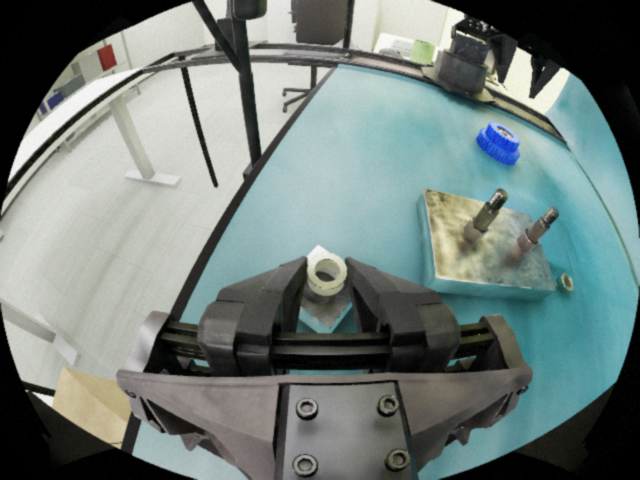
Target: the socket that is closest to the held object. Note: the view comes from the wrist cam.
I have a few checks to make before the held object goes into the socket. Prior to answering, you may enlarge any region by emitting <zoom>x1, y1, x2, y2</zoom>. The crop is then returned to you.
<zoom>260, 240, 360, 340</zoom>
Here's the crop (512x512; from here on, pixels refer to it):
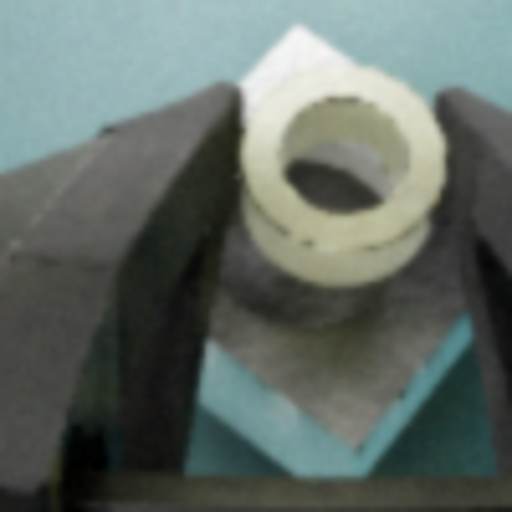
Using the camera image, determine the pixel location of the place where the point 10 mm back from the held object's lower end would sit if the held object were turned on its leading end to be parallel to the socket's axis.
(344, 158)
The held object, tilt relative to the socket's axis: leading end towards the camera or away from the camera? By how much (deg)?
away, 2°
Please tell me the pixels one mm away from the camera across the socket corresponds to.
7.0
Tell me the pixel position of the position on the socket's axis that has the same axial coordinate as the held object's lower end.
(304, 215)
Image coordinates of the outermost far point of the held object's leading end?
(349, 109)
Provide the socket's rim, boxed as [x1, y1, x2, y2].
[197, 136, 407, 325]
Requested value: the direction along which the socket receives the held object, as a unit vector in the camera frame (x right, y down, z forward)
[-0.05, 0.57, 0.82]
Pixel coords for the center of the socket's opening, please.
(302, 227)
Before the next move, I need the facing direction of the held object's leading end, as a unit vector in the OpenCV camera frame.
[-0.04, 0.54, 0.84]
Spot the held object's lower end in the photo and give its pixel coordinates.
(338, 194)
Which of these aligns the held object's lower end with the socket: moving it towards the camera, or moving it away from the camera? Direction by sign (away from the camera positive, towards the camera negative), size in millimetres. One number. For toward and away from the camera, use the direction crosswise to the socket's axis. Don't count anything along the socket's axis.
-3
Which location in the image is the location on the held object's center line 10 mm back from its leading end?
(343, 161)
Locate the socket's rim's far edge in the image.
(315, 136)
